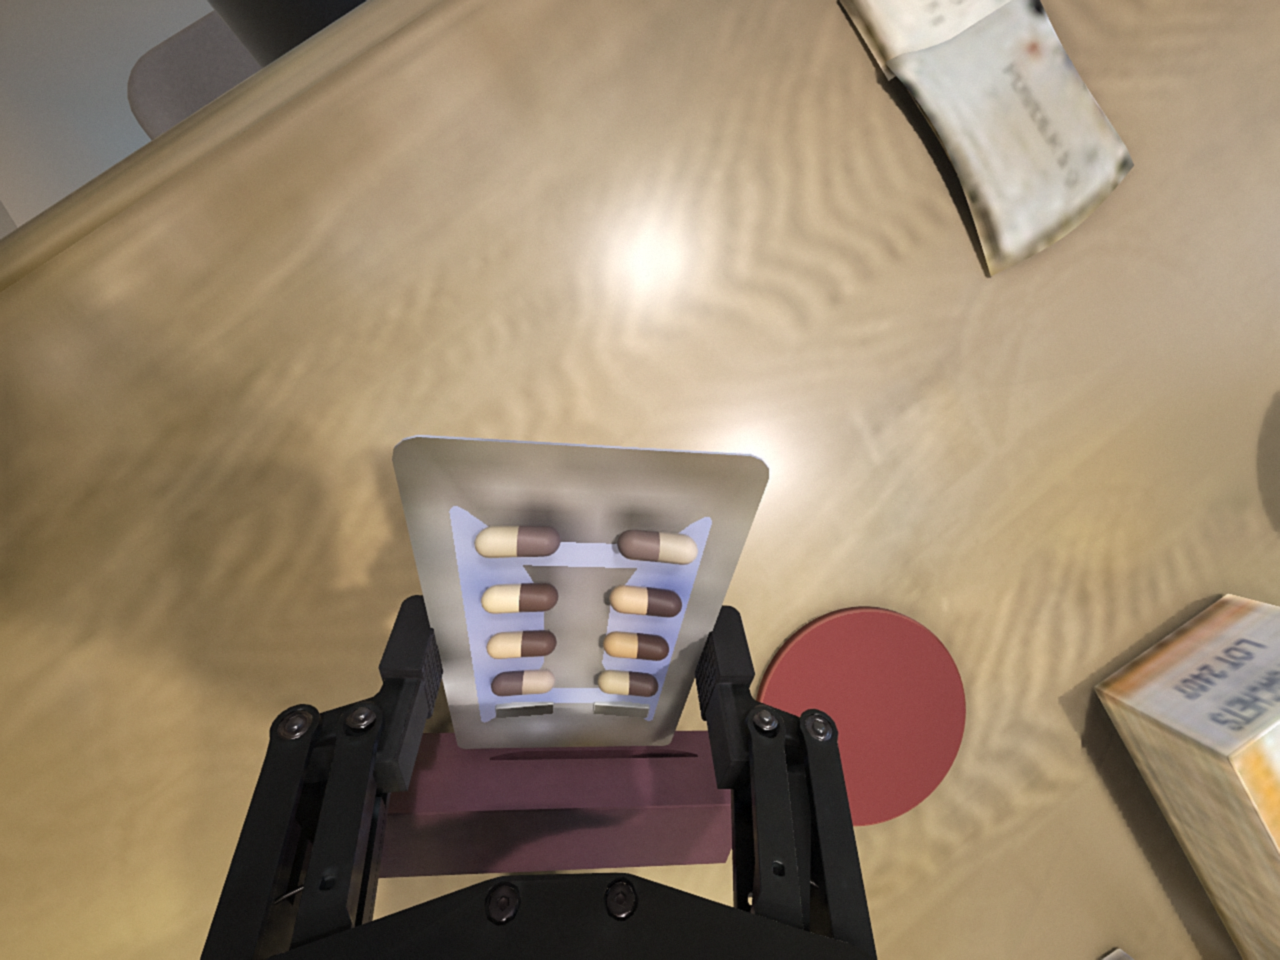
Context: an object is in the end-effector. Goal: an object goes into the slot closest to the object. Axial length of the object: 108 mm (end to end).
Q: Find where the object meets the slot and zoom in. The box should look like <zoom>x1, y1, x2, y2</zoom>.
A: <zoom>280, 310, 880, 910</zoom>
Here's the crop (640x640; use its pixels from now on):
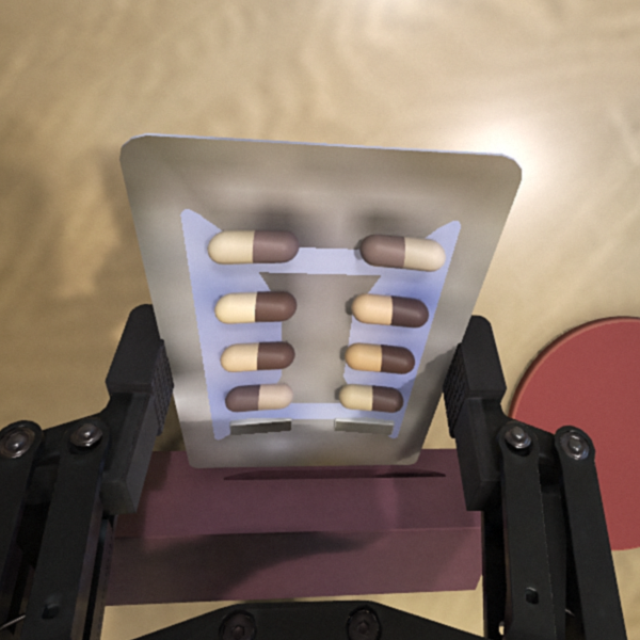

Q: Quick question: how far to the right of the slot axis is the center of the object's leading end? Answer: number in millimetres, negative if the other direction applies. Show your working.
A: Leading end at [305, 466], slot at [337, 474]
Gap along the axis ≈ 3.1 mm
Pushed straight in, it lands at [305, 473]
Its miss has a component of 32.0 px to the left
Scale that way ≈ 3.71 px/mm
Offset = 32.0 / 3.71 = 8.6 mm
Answer: -8.6

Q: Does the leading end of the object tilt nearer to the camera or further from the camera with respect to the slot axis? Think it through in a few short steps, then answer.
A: If it were straight, the object would be seen about 32° from end-on
It's seen about 22° from end-on
Its tail end leans 32 - 22 = 10° nearer to the camera, so its leading end points further from the camera
Answer: Further

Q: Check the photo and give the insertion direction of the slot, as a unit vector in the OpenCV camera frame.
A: [-0.12, 0.85, 0.52]

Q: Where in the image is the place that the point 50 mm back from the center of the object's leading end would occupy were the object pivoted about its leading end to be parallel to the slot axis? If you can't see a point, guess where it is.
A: [316, 332]
